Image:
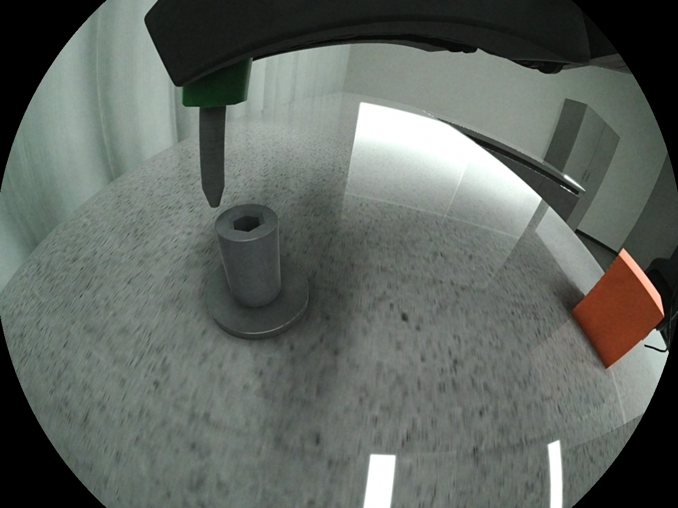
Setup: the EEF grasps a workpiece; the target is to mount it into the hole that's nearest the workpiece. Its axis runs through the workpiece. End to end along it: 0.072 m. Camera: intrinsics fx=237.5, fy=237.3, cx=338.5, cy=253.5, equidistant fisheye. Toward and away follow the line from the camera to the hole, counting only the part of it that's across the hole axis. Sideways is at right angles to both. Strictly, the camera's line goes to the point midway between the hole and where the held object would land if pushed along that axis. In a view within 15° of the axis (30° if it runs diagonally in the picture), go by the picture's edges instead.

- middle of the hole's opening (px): [246, 219]
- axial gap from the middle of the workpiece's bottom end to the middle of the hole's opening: 7.5 mm
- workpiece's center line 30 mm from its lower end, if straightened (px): [204, 108]
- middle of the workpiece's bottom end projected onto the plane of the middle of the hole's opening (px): [218, 225]

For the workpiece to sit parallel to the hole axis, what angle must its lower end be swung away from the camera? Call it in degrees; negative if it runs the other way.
-4

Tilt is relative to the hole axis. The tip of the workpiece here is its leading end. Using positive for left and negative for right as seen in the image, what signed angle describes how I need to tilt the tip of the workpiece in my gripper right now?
-4°
